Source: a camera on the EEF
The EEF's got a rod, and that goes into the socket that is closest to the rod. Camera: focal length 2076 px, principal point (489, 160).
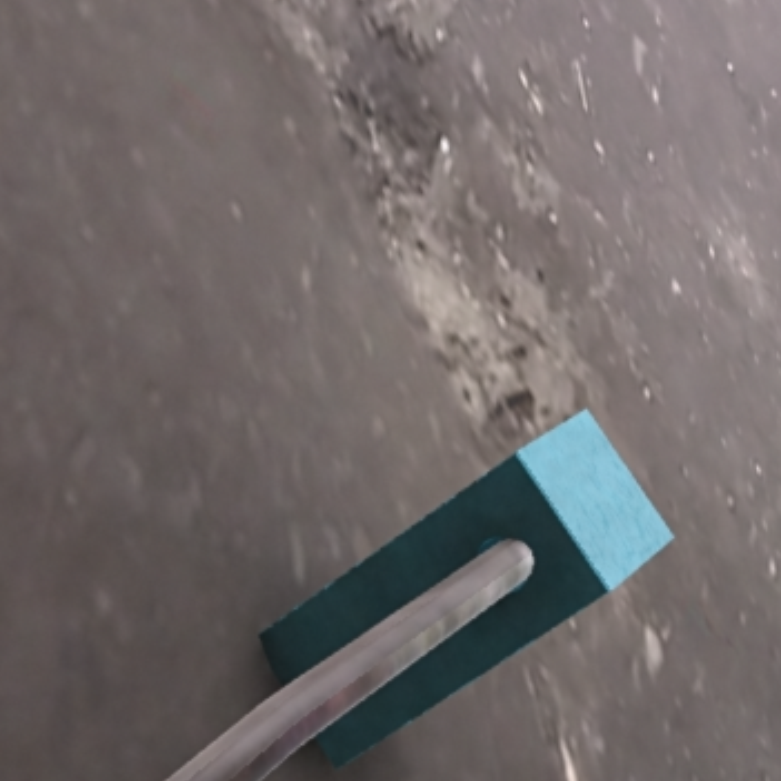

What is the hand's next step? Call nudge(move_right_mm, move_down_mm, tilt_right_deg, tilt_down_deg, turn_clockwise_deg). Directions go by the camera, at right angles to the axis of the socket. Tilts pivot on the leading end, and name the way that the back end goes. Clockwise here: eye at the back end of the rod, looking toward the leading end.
nudge(-6.0, 4.4, 0, -1, 0)
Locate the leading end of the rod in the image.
(517, 556)
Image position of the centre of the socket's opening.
(502, 564)
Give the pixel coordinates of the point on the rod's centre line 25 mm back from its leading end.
(454, 604)
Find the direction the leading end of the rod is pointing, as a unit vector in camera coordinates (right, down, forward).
[0.41, -0.13, 0.90]
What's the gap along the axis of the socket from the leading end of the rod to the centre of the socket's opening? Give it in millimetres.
7 mm
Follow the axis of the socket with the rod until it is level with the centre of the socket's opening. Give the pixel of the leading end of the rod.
(534, 544)
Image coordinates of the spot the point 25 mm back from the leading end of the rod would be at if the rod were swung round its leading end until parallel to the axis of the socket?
(454, 602)
